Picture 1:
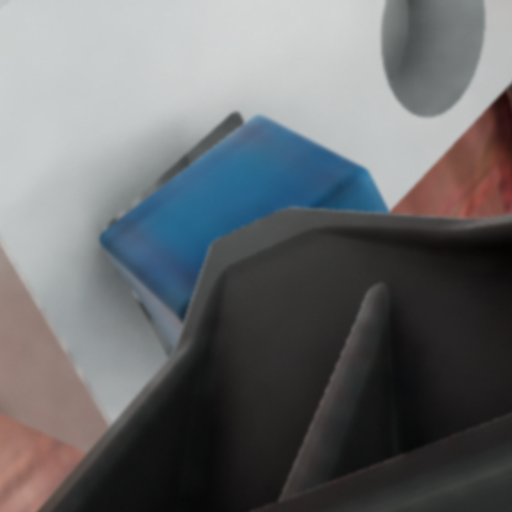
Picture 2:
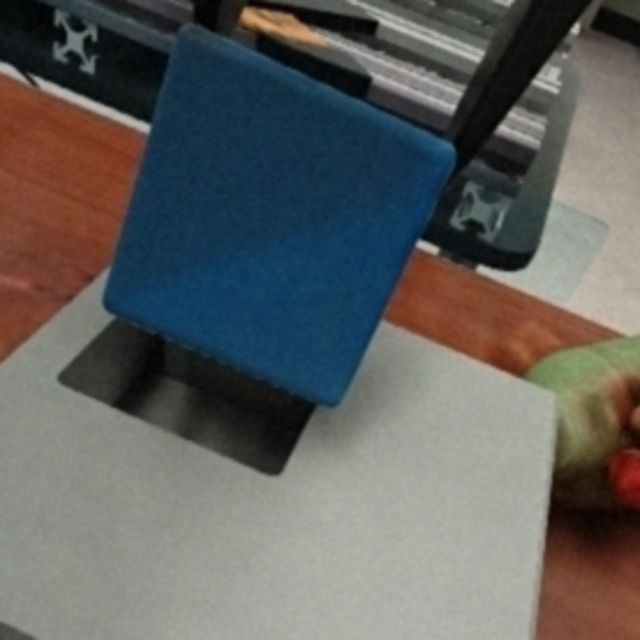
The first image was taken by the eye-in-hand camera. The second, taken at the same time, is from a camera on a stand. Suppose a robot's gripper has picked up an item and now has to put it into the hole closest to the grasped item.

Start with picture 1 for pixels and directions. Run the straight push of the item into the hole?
Not yet. Tilt the item's rear end 13° toward the top of the picture and 15° to the far side, pivoting on its leading end. Turn it 6° clockwise, as seen from its rear end. Move the item 0.6 mm toward the bottom of the picture and 2.7 mm to the far side. Then push it straight in.

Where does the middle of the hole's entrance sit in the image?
(210, 247)

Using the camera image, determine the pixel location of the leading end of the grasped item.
(225, 247)

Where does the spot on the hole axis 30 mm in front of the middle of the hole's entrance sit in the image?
(355, 283)

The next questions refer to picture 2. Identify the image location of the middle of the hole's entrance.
(211, 365)

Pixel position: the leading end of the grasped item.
(239, 333)

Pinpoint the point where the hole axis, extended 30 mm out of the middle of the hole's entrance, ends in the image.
(260, 154)

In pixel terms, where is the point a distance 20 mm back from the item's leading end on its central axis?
(295, 185)

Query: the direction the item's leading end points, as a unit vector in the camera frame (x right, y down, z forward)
[-0.37, 0.81, 0.46]

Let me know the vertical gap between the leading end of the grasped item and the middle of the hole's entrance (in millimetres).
5.9 mm

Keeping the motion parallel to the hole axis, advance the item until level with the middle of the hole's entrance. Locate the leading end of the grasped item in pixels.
(230, 367)

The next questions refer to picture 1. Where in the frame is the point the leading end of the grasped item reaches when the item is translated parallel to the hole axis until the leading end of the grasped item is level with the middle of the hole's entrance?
(199, 241)

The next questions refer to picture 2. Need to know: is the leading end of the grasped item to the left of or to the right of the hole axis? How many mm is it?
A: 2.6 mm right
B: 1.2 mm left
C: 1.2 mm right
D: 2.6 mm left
A

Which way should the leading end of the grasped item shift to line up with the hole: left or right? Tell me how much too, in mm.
left, 2.6 mm
